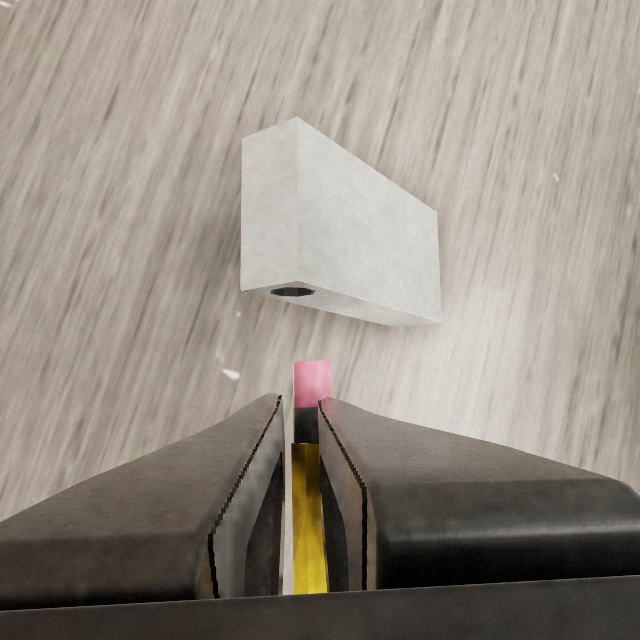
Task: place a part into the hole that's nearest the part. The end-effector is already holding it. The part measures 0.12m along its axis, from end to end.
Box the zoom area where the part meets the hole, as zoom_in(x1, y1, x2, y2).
zoom_in(130, 190, 450, 510)
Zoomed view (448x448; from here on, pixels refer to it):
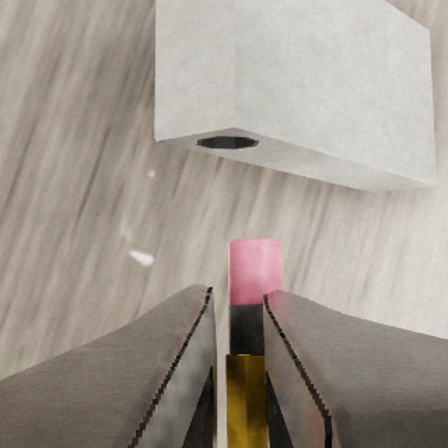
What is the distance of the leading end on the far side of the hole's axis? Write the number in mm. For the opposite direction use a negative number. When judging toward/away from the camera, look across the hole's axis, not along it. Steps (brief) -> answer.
Leading end at [254, 240], hole at [227, 143]
Gap along the axis ≈ 16.3 mm
Pushed straight in, it lands at [253, 131]
Its miss has a component of 11.2 px closer to the camera
Scale that way ≈ 1.39 px/mm
Offset = 11.2 / 1.39 = 8.1 mm
So: -8.1
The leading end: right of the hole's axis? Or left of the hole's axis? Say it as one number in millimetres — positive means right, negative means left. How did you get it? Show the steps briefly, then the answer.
Leading end at [254, 240], hole at [227, 143]
Gap along the axis ≈ 16.3 mm
Pushed straight in, it lands at [253, 131]
Its miss has a component of 25.5 px right
Scale that way ≈ 6.48 px/mm
Offset = 25.5 / 6.48 = 3.9 mm
So: 3.9
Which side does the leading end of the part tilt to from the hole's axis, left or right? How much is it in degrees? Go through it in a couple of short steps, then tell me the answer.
Leading end at [254, 240]
20 mm back along its center line: [257, 381]
If it were straight, that would be at [255, 381]
The difference has a component of 2.1 px right
At about 7.05 px/mm, that's 2.1 / 7.05 = 0.3 mm
Its tail end leans asin(0.3 / 20) = 1° that way, so its leading end points left
So: Left, 1 degree
